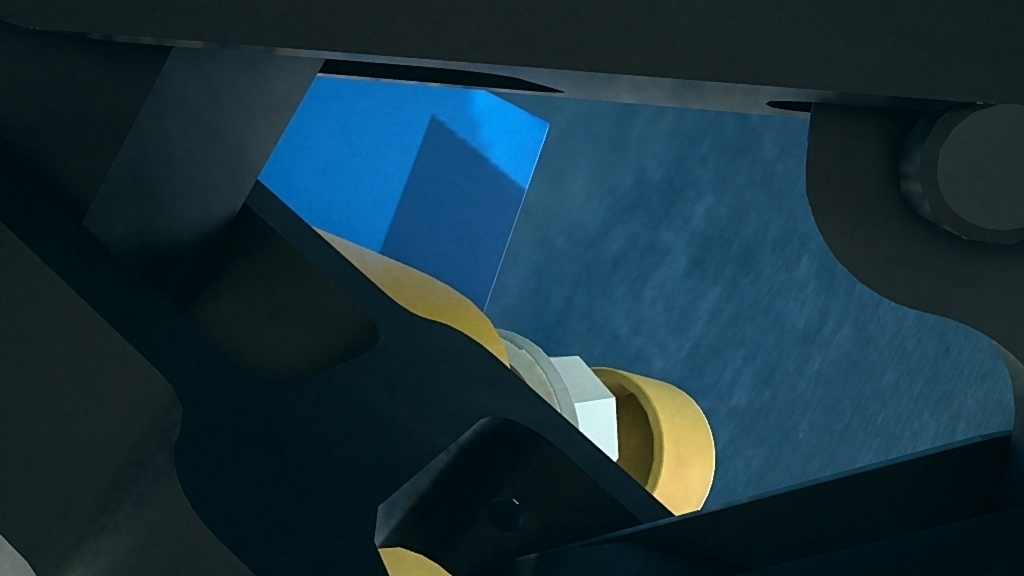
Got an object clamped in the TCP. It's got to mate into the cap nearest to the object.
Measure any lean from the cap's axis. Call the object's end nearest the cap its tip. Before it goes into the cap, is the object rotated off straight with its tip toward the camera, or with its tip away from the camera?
It's rotated with its tip away from the camera.
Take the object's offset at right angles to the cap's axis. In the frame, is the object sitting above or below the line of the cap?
Above
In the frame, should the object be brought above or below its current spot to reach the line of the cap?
Below
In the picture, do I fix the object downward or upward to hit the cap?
Fix it downward in the picture.
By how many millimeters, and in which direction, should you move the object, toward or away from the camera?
2.4 mm away from the camera
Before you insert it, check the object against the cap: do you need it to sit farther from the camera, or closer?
Farther
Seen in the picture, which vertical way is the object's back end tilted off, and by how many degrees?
Down, 12°
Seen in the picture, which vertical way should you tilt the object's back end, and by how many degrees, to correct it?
Up, 12°
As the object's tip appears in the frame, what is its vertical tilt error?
Tip tilted up
